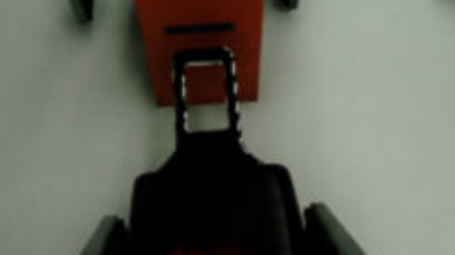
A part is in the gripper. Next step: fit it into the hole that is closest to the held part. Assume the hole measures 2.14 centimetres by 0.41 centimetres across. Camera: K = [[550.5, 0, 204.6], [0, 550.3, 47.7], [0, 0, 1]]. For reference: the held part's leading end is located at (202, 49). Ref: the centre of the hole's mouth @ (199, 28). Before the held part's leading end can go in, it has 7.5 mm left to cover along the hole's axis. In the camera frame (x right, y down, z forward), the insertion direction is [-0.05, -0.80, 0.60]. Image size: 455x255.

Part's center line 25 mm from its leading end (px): (207, 121)
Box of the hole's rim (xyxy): [167, 22, 231, 34]
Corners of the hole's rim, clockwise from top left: (167, 26), (231, 22), (231, 30), (168, 34)
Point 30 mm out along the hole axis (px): (203, 104)
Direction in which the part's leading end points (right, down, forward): [-0.06, -0.91, 0.41]
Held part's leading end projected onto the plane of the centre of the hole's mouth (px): (201, 31)
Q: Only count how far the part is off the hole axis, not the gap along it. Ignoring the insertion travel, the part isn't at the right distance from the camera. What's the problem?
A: It's too far from the camera.
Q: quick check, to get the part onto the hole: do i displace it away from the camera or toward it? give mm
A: toward the camera, 1.6 mm
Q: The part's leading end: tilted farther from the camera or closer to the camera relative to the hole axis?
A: Closer
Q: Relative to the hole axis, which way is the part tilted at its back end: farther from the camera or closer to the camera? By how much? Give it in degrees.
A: 13° farther
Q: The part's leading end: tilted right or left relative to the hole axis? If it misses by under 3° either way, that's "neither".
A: neither
